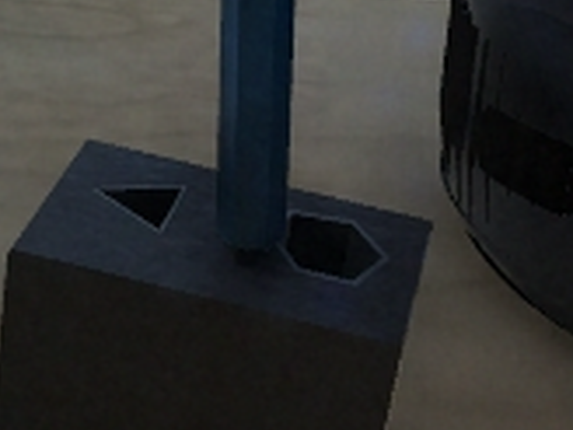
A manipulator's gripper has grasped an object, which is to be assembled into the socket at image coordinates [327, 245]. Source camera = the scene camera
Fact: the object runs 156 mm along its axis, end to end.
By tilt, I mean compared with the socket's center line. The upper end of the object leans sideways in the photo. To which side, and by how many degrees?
Left, 7.4°
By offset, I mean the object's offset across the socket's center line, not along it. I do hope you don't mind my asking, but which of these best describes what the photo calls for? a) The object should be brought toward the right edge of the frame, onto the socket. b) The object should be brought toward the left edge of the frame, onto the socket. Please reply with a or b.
a
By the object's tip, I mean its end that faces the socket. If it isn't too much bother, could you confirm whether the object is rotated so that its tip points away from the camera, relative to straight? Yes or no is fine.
No
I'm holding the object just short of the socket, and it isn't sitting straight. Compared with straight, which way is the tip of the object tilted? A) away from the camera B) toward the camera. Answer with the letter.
B
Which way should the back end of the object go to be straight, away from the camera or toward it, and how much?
Toward the camera, 8.9 degrees.
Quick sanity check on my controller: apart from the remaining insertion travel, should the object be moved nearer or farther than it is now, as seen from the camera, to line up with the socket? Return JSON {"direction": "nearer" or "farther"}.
{"direction": "farther"}
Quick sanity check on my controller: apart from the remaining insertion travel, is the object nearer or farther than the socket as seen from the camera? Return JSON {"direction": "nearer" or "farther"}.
{"direction": "nearer"}
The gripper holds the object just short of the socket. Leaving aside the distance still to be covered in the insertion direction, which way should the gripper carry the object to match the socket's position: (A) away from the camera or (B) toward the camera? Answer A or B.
A
